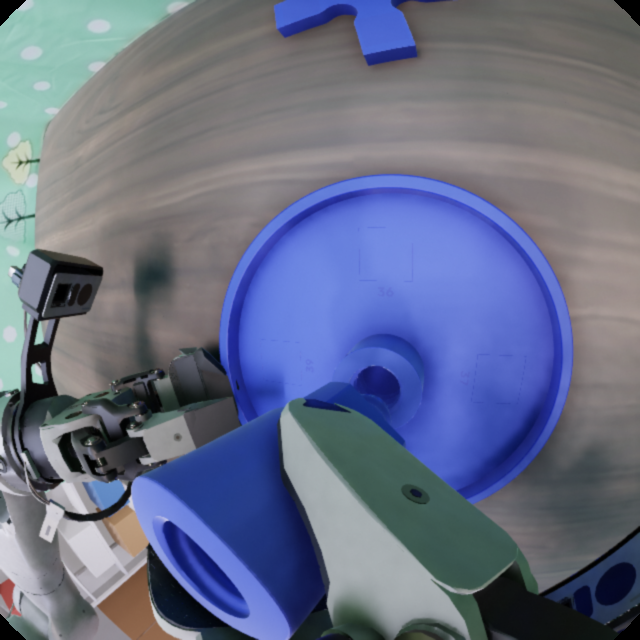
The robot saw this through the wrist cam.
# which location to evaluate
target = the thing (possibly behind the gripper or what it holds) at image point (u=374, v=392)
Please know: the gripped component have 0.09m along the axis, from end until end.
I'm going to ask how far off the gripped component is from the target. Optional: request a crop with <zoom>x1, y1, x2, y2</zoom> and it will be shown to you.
<zoom>260, 250, 560, 550</zoom>
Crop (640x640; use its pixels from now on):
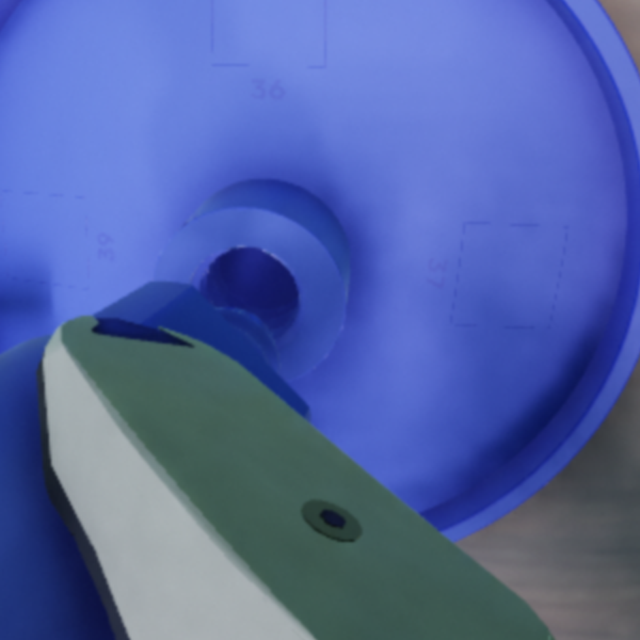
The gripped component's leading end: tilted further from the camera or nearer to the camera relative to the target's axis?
Further
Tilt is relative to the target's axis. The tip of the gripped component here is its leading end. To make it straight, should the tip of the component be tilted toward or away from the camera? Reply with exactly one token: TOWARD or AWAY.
TOWARD
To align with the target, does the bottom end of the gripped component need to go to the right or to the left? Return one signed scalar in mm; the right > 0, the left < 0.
-2.0
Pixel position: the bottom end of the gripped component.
(234, 347)
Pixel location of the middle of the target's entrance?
(243, 303)
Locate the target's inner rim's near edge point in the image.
(266, 252)
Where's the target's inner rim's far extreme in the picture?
(222, 349)
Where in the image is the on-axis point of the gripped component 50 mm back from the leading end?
(96, 485)
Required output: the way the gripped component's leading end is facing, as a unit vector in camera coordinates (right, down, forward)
[0.49, -0.10, 0.87]
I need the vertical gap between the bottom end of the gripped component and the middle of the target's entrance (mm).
17.7 mm
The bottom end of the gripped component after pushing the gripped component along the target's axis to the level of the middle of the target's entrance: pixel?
(251, 309)
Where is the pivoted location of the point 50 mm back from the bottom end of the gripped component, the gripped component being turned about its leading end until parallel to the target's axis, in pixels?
(146, 523)
